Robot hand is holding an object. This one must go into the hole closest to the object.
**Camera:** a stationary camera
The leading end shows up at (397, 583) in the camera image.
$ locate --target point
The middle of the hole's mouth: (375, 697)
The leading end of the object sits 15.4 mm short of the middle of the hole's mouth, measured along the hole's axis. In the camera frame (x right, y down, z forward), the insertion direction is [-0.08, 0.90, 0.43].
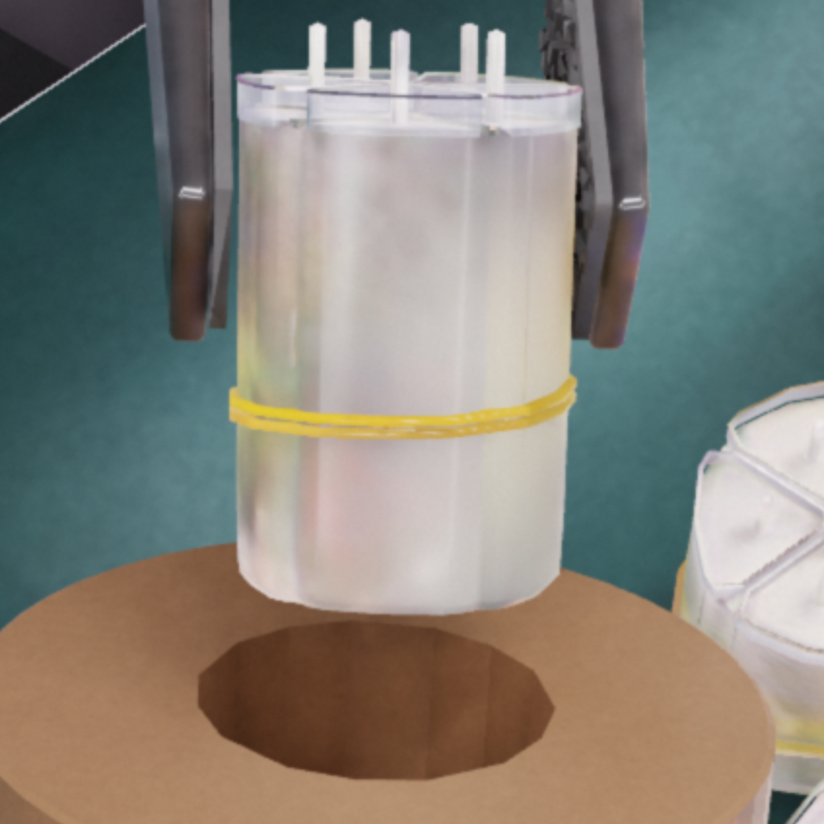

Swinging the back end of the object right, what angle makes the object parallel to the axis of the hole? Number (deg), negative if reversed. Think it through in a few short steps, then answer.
Leading end at (397, 583)
50 mm back along its center line: (406, 161)
If it were straight, that would be at (421, 180)
The difference has a component of 16.4 px left
At about 8.76 px/mm, that's 16.4 / 8.76 = 1.9 mm
Its back end leans asin(1.9 / 50) = 2° that way, so its leading end points right
=> 2
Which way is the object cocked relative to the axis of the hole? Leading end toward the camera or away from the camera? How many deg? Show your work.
If it were straight, the object would be seen about 66° from end-on
It's seen about 78° from end-on
Its back end leans 78 - 66 = 12° away from the camera, so its leading end points toward the camera
=> toward, 12°
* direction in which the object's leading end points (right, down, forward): [-0.03, 0.97, 0.23]
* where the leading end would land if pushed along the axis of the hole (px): (390, 698)
